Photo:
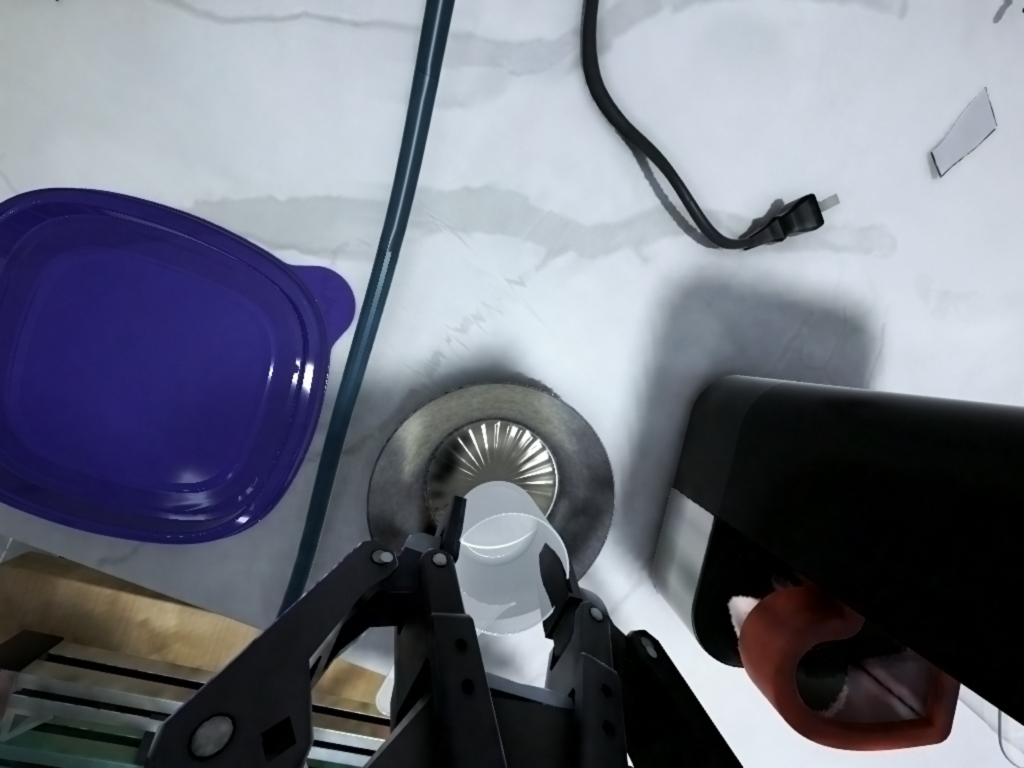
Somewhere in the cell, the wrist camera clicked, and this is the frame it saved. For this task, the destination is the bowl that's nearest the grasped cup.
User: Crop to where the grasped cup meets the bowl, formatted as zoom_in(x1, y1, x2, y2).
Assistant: zoom_in(310, 250, 800, 740)
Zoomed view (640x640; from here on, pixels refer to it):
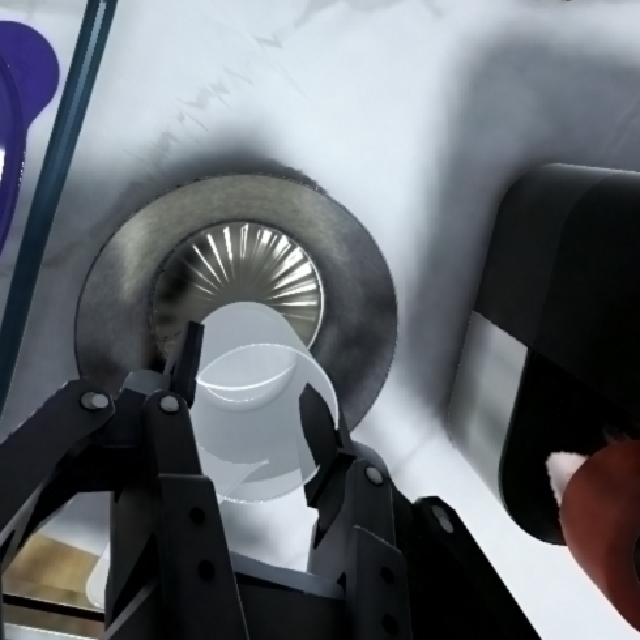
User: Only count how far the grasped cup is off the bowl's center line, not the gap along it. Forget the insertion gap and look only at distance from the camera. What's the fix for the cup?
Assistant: Move it toward the camera.
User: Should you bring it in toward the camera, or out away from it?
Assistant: In toward the camera
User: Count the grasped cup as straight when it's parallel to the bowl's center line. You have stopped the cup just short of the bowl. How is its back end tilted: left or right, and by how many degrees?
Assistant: Right, 2°
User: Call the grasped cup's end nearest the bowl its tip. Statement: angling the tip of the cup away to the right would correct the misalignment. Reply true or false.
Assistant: true
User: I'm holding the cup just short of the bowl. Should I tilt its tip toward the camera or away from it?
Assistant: Toward the camera.
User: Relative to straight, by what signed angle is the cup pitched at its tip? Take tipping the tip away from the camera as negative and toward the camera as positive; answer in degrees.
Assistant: -4°
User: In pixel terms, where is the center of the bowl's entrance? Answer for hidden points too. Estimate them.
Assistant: [243, 334]
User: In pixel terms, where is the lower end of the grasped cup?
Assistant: [242, 354]
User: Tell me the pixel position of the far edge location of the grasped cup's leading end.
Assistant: [251, 405]
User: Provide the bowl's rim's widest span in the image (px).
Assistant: 322
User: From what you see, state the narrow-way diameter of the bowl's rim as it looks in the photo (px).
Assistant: 300
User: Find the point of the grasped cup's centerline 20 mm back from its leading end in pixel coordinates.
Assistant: [248, 378]
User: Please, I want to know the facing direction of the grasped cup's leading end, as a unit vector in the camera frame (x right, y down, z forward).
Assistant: [-0.15, -0.03, 0.99]
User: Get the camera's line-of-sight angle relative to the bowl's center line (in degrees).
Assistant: 26
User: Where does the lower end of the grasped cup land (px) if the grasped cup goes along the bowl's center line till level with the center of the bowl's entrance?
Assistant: [241, 348]
